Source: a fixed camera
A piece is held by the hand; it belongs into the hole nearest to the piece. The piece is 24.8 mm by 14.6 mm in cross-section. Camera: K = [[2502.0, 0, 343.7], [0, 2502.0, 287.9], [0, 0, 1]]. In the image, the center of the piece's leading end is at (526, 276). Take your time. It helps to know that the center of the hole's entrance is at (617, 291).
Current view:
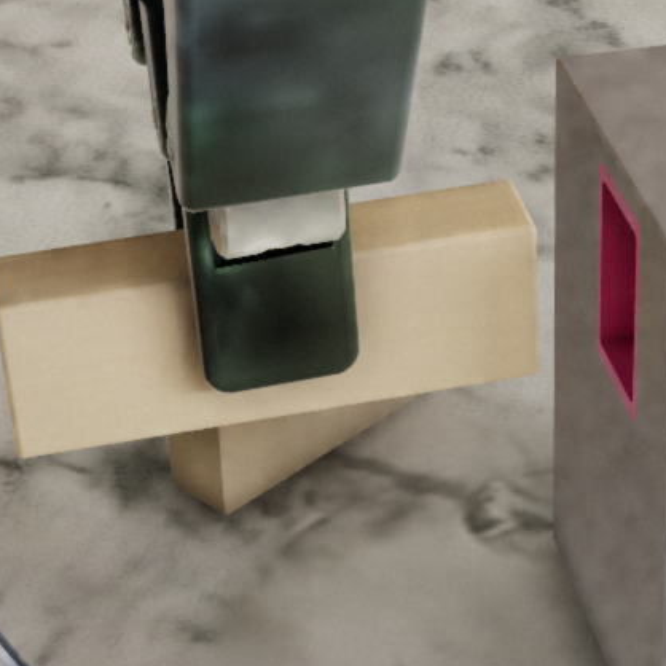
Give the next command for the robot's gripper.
Move the piece 0.0038 m toward the bottom of the picture and 0.0037 m away from the viewer. Then guide it straight in.
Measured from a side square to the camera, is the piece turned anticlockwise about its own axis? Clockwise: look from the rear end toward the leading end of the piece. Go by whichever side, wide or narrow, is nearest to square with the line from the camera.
no
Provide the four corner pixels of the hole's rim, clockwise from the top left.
(602, 178), (636, 236), (632, 404), (599, 341)
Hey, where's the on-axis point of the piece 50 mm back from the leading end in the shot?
(179, 331)
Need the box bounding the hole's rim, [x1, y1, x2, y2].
[599, 178, 636, 404]
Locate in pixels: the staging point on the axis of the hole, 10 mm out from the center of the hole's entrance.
(550, 300)
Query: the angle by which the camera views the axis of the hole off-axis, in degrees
76°
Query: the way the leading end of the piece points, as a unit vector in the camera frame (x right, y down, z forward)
[0.98, -0.15, 0.13]
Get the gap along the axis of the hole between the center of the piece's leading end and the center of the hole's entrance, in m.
0.0138 m
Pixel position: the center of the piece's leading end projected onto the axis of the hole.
(524, 303)
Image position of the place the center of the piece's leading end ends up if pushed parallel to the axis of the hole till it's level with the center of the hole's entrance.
(620, 264)
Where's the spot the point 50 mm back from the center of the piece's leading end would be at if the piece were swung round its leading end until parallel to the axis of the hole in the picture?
(177, 320)
